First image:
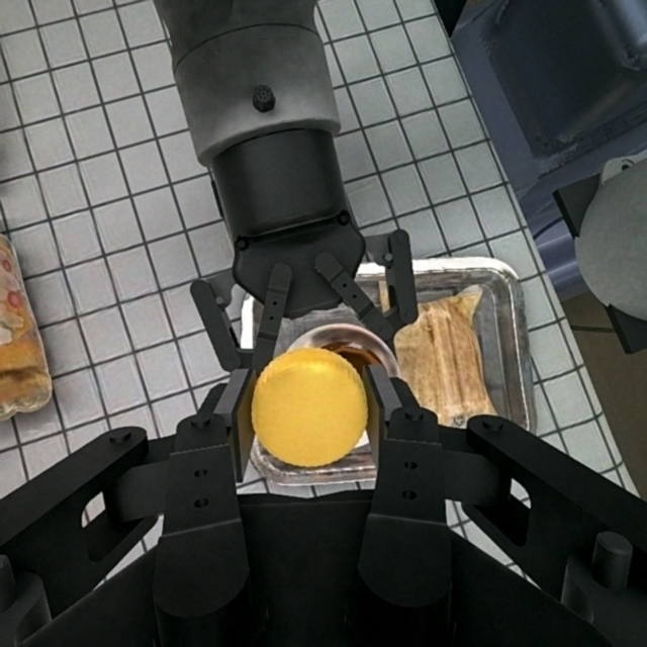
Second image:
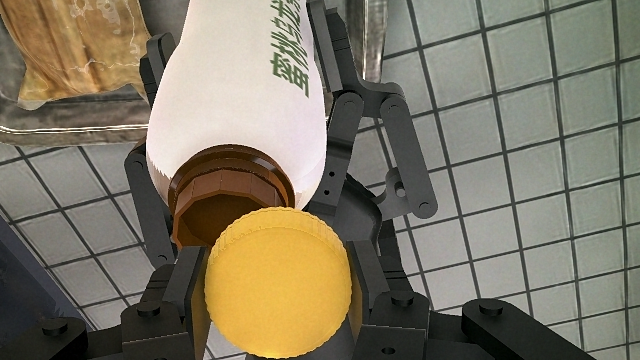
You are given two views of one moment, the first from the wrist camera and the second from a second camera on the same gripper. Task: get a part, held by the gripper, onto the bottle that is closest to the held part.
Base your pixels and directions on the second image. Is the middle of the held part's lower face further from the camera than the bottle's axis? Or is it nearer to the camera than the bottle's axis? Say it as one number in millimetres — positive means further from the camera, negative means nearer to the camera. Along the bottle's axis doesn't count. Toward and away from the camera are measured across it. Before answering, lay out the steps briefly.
Leading end at (278, 274), bottle at (228, 234)
Gap along the axis ≈ 19.7 mm
Pushed straight on, it lands at (279, 227)
Its miss has a component of 9.8 px nearer to the camera
Scale that way ≈ 2.47 px/mm
Offset = 9.8 / 2.47 = 4.0 mm
Answer: -4.0

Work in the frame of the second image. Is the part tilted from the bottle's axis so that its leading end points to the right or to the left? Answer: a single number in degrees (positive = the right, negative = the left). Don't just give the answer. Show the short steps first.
Leading end at (278, 274)
10 mm back along its center line: (278, 289)
If it were straight, that would be at (278, 300)
The difference has a component of 0.8 px to the left
At about 3.76 px/mm, that's 0.8 / 3.76 = 0.2 mm
Its tail end leans asin(0.2 / 10) = 1° that way, so its leading end points to the right
Answer: 1

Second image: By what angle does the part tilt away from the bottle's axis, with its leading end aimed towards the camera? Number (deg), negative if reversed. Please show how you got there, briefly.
If it were straight, the part would be seen about 45° from end-on
It's seen about 23° from end-on
Its tail end leans 45 - 23 = 22° nearer to the camera, so its leading end points further from the camera
Answer: -22

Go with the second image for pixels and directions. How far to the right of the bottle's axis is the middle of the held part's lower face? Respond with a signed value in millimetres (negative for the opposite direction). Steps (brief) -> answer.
Leading end at (278, 274), bottle at (228, 234)
Gap along the axis ≈ 19.7 mm
Pushed straight on, it lands at (279, 227)
Its miss has a component of 50.7 px to the right
Scale that way ≈ 3.32 px/mm
Offset = 50.7 / 3.32 = 15.3 mm
Answer: 15.3
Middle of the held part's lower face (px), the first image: (309, 399)
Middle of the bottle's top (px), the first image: (347, 389)
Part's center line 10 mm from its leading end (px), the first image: (309, 412)
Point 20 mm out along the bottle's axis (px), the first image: (353, 391)
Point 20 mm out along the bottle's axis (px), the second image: (223, 282)
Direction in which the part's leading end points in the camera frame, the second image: [-0.05, -0.27, 0.96]
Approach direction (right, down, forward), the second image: [-0.03, -0.61, 0.79]
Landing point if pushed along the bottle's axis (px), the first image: (309, 396)

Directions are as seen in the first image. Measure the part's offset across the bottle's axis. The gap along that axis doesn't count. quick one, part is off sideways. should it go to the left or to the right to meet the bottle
to the right

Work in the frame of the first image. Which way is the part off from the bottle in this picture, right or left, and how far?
Left, 15.5 mm

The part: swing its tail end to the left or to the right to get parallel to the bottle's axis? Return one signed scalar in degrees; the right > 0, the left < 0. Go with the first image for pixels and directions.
0

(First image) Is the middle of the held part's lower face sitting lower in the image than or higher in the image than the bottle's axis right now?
Lower

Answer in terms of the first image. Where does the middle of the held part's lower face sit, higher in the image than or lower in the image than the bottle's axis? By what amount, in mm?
Lower, 2.9 mm
